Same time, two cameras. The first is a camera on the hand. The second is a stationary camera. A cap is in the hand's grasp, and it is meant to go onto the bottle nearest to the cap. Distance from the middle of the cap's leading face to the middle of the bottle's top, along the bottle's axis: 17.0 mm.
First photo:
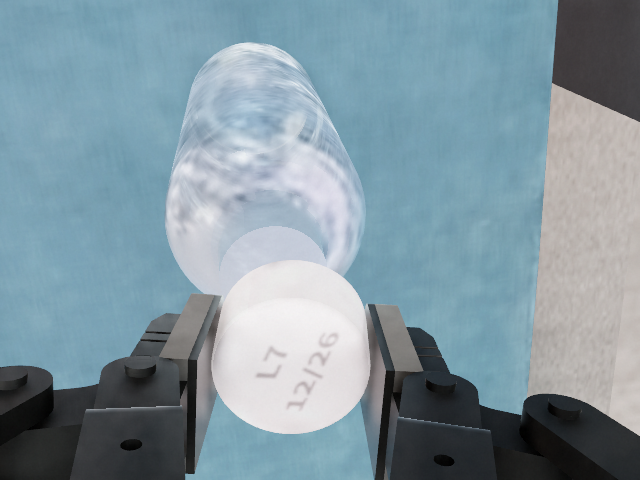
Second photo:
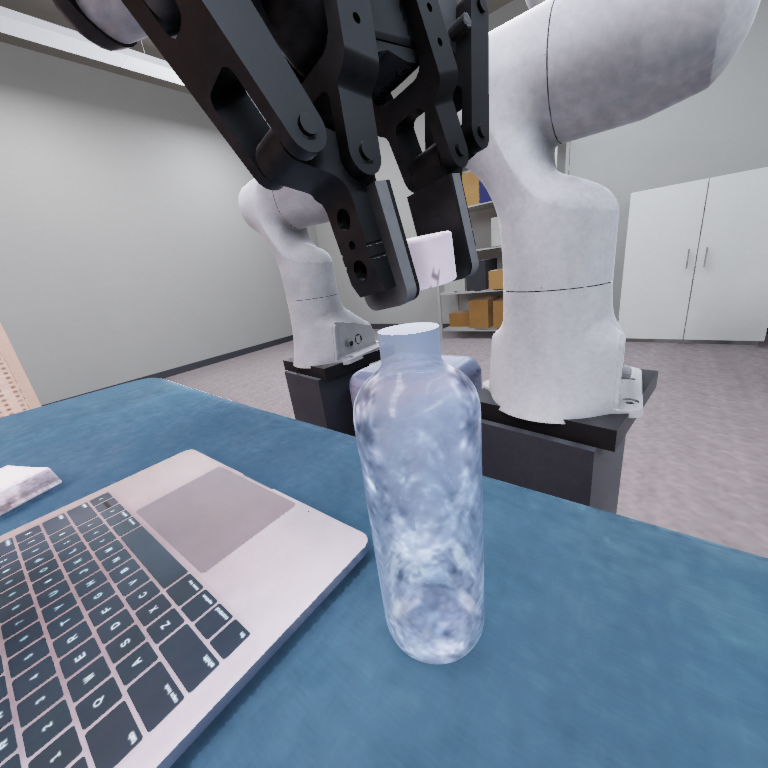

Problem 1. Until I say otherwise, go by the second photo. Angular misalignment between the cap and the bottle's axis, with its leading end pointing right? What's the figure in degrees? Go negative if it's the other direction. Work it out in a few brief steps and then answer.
Leading end at [416, 285]
10 mm back along its center line: [411, 259]
If it were straight, that would be at [413, 258]
The difference has a component of 1.8 px left
At about 2.58 px/mm, that's 1.8 / 2.58 = 0.7 mm
Its rear end leans asin(0.7 / 10) = 4° that way, so its leading end points right
=> +4
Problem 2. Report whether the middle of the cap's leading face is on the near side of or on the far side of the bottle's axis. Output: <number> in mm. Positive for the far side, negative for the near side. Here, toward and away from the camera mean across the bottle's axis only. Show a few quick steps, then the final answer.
The second photo: leading end at [416, 285], bottle at [408, 328]
The first photo: leading end at [293, 325], bottle at [274, 276]
Let g be the gap along the axis, d the offset away from the second photo's camera, and s the offset to the right in the second photo
s ≈ 4.8 mm
In the second photo it looks 16.7 mm out along the axis: 0.98 g + 0.18 d = 16.7
In the first photo it looks 2.5 mm across the axis (right is positive): 0.85 d + 0.53 s = 2.5
Solving: g = 17.1 mm, d = -0.1 mm
=> -0.1
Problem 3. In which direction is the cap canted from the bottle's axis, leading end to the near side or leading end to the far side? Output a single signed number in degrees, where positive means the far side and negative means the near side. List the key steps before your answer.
If it were straight, the cap would be seen about 87° from end-on
It's seen about 82° from end-on
Its rear end leans 87 - 82 = 5° to the near side, so its leading end points to the far side
=> +5
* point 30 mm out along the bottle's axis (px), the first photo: [284, 343]
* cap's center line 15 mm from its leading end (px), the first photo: [291, 363]
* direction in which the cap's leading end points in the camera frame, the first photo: [-0.02, -0.39, 0.92]
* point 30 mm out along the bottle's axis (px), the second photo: [400, 252]
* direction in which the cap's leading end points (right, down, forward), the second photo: [0.20, 0.90, 0.39]
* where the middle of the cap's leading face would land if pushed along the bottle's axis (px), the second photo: [419, 327]
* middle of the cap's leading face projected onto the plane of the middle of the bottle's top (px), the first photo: [286, 290]
